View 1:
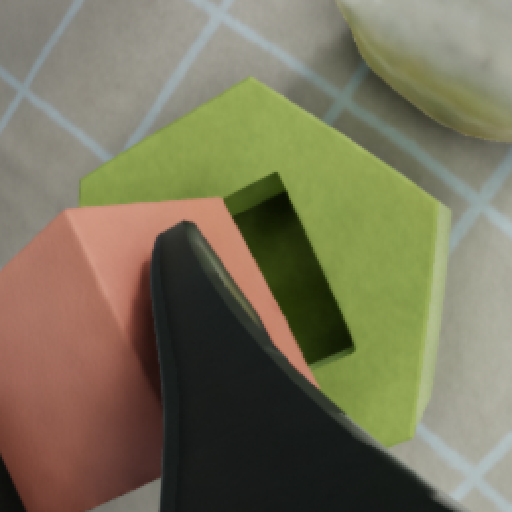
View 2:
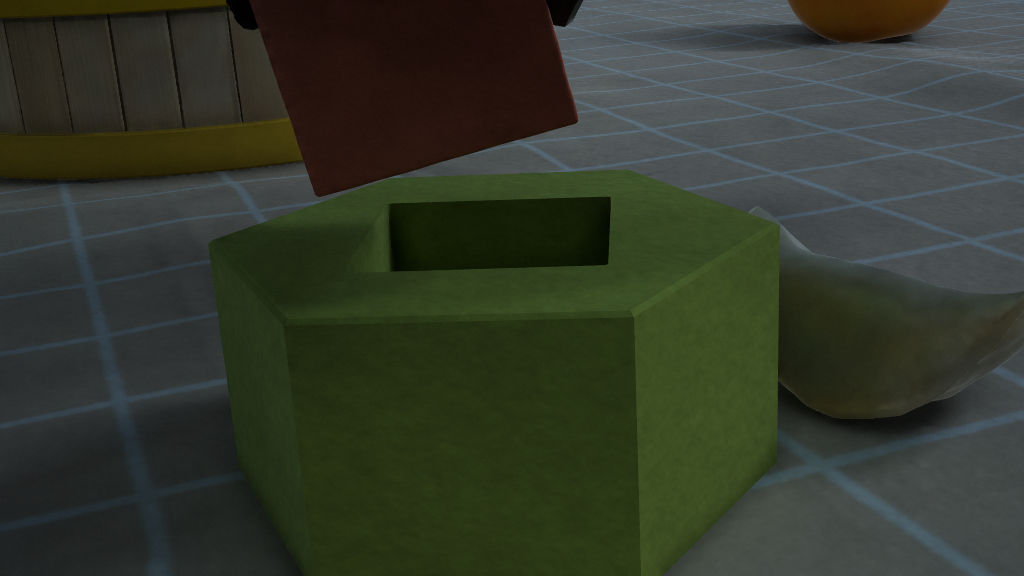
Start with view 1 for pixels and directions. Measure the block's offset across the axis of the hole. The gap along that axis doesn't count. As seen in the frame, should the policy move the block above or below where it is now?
Above

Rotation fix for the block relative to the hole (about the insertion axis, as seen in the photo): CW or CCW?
CW

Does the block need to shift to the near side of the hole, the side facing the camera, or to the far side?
near

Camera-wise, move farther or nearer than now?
Nearer

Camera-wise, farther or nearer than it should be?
Farther

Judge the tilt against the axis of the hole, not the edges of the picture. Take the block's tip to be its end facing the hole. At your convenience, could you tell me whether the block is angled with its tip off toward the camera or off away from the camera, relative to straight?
Toward
